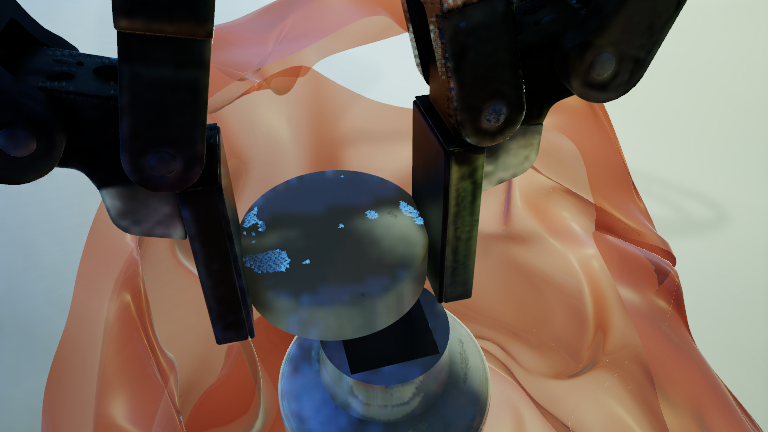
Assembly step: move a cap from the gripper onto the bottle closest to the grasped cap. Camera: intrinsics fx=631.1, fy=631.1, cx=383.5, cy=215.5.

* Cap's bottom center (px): (336, 265)
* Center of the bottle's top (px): (384, 326)
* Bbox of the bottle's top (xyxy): [318, 276, 449, 385]
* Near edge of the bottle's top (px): (388, 385)
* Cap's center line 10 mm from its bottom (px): (333, 232)
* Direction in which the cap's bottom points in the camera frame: [0.00, 0.73, 0.68]
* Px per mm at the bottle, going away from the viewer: 3.5
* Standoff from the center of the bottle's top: 19.9 mm
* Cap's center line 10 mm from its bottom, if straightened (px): (333, 234)
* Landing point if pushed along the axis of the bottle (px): (341, 319)

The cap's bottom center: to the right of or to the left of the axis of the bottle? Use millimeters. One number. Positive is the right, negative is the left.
-10.2

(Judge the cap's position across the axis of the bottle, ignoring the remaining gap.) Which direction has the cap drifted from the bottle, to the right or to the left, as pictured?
It has drifted to the left.

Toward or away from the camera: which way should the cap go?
Toward the camera

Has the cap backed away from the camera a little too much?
Yes

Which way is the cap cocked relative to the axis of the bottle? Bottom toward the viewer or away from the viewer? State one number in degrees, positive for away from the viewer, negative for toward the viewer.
-2

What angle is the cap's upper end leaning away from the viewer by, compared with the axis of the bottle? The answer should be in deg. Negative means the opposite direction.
2

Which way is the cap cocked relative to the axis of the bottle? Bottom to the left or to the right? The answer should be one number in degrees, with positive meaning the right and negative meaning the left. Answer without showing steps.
0

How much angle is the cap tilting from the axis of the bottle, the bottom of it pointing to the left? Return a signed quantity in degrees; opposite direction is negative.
0
